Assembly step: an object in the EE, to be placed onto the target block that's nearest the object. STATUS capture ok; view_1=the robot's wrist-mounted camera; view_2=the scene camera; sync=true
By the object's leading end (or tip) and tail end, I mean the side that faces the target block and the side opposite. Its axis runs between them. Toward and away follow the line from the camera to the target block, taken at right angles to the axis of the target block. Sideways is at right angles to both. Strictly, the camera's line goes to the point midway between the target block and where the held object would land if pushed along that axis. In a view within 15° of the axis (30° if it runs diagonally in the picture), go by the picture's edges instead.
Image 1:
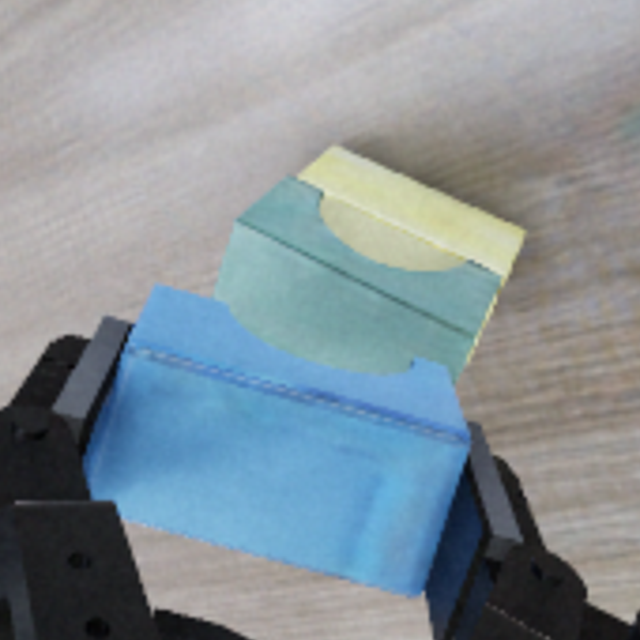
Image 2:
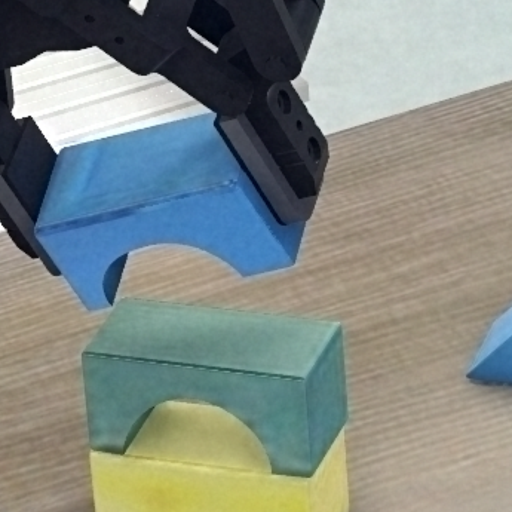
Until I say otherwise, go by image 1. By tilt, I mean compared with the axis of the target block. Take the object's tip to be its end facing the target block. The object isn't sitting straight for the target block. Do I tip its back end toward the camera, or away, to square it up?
Away
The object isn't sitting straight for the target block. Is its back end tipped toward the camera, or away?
Toward
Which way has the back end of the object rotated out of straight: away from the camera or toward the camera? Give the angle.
Toward the camera, 23.2°
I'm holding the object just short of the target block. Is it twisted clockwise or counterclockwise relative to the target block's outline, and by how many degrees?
Counterclockwise, 1.6 degrees.
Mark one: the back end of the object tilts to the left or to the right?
right
